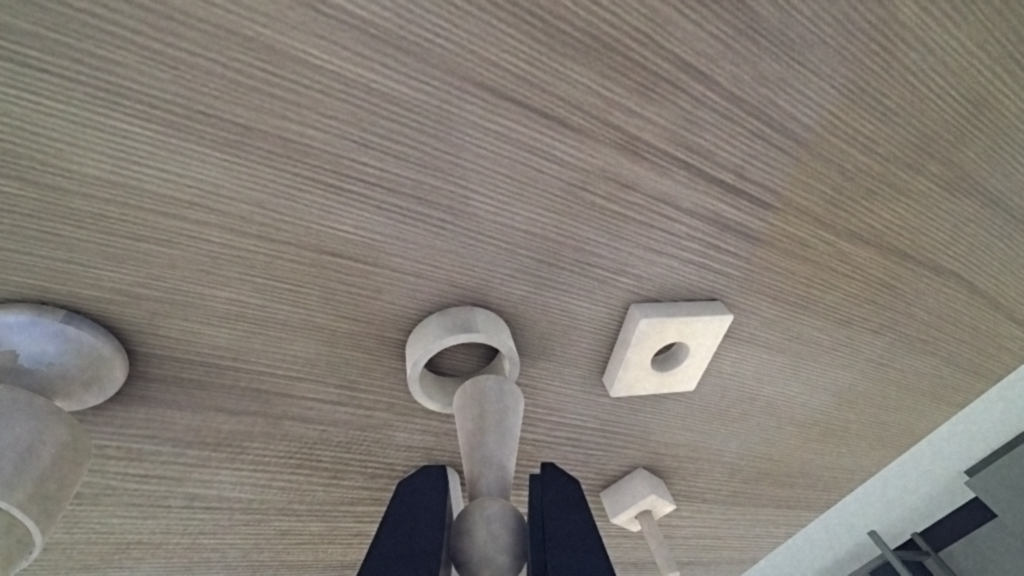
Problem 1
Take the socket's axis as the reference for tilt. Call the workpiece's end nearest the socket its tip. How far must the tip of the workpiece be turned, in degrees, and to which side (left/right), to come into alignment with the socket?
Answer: 9 degrees, left
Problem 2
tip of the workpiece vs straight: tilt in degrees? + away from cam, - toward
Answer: +13°
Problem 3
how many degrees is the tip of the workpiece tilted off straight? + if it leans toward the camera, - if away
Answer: -13°
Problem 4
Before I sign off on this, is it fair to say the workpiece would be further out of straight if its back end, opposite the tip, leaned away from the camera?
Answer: No
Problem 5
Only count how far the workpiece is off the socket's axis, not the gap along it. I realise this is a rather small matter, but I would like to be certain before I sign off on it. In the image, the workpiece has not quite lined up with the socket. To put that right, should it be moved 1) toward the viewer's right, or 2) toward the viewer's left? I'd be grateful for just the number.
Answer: 2
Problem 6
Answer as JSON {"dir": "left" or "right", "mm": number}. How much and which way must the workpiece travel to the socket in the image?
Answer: {"dir": "left", "mm": 6.0}
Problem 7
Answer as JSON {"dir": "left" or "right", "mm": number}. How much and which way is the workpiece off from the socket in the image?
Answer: {"dir": "right", "mm": 6.0}
